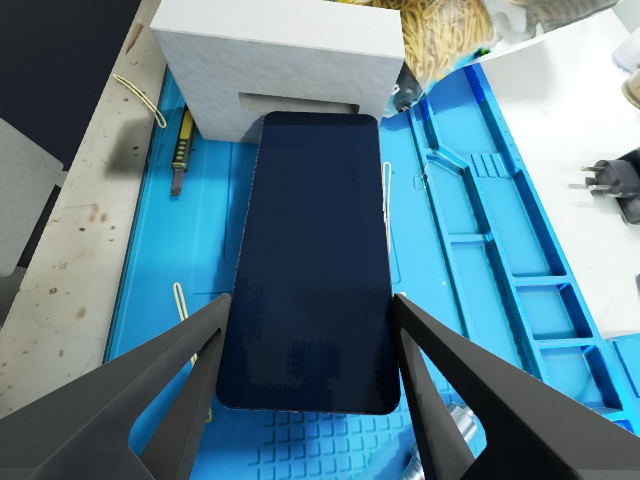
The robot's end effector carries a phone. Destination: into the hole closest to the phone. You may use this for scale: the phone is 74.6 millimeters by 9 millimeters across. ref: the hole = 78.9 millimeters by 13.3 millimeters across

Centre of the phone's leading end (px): [321, 117]
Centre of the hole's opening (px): [299, 107]
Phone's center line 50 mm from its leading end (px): [318, 177]
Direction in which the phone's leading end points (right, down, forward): [0.04, -0.91, 0.41]
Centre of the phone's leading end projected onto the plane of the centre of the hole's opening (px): [321, 111]
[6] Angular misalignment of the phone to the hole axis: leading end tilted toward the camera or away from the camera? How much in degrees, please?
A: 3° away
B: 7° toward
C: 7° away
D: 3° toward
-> A
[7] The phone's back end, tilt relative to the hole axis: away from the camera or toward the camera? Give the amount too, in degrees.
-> Toward, 3°
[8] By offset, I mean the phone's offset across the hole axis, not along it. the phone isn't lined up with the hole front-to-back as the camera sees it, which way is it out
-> back, away from the camera
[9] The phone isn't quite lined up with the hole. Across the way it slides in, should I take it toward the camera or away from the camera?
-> toward
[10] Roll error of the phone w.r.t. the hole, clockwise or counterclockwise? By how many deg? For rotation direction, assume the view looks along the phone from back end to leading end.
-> Counterclockwise, 4°
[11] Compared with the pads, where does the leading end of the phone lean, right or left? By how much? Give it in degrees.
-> Right, 1°
